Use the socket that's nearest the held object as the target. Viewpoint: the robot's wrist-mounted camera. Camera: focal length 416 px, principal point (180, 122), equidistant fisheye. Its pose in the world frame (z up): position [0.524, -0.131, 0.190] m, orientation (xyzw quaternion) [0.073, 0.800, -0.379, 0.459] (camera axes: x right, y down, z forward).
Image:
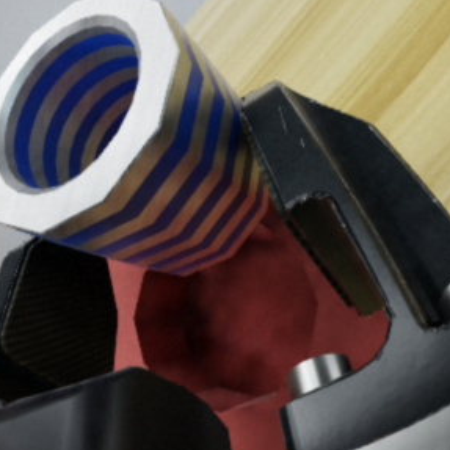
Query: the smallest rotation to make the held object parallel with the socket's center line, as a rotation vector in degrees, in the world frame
[0, 0, 0]

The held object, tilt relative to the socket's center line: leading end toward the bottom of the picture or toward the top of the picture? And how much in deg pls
0 deg

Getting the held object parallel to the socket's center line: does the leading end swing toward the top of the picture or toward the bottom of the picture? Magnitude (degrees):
0 deg

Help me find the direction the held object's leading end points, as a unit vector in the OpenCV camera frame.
[0.49, 0.43, 0.76]

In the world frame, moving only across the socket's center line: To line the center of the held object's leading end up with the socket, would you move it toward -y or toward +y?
+y

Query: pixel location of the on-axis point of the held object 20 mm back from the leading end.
(136, 150)

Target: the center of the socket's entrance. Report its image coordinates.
(217, 314)

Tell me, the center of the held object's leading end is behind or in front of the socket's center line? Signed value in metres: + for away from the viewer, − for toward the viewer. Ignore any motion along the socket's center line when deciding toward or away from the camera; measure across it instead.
0.0171

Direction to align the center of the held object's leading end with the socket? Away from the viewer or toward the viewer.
toward

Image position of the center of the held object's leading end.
(182, 180)

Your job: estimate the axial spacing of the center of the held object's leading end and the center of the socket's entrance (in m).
0.0111

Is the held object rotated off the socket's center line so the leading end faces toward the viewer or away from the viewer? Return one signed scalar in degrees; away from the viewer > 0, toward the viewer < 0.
0

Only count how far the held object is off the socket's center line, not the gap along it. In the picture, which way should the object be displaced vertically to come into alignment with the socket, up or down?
Down

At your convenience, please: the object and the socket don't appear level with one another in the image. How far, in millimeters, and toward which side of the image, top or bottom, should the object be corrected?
Toward the bottom, 27.5 mm

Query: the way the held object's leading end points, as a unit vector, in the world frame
[0.44, -0.33, -0.84]
